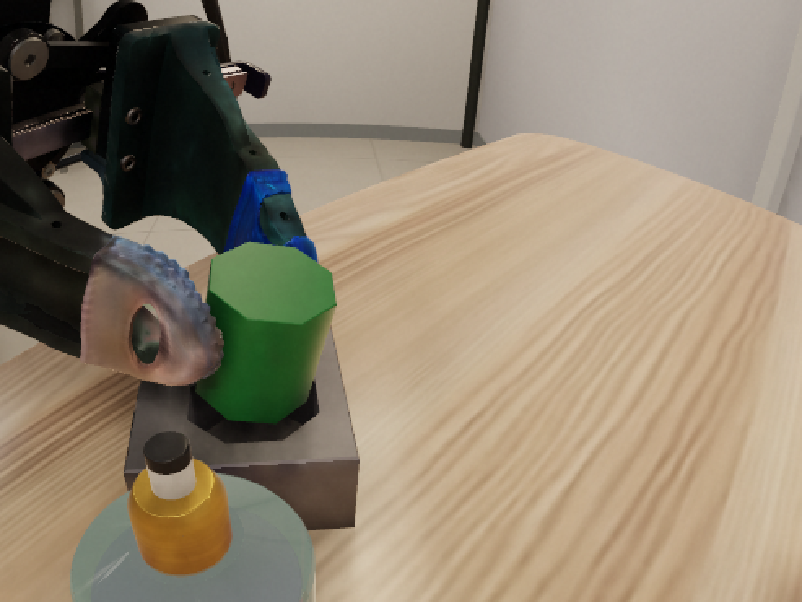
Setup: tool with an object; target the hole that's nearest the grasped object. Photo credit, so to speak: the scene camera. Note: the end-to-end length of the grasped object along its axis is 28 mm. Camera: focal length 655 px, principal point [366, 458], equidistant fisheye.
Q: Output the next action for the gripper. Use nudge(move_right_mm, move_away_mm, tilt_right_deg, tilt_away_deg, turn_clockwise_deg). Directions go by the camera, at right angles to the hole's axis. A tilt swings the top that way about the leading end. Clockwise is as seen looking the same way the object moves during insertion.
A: nudge(0.1, 0.2, -10, 11, 0)
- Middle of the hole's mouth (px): [252, 399]
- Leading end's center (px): [251, 380]
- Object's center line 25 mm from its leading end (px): [270, 292]
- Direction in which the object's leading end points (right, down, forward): [-0.27, 0.59, 0.76]
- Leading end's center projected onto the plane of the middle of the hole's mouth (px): [252, 399]
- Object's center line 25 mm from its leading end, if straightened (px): [246, 278]
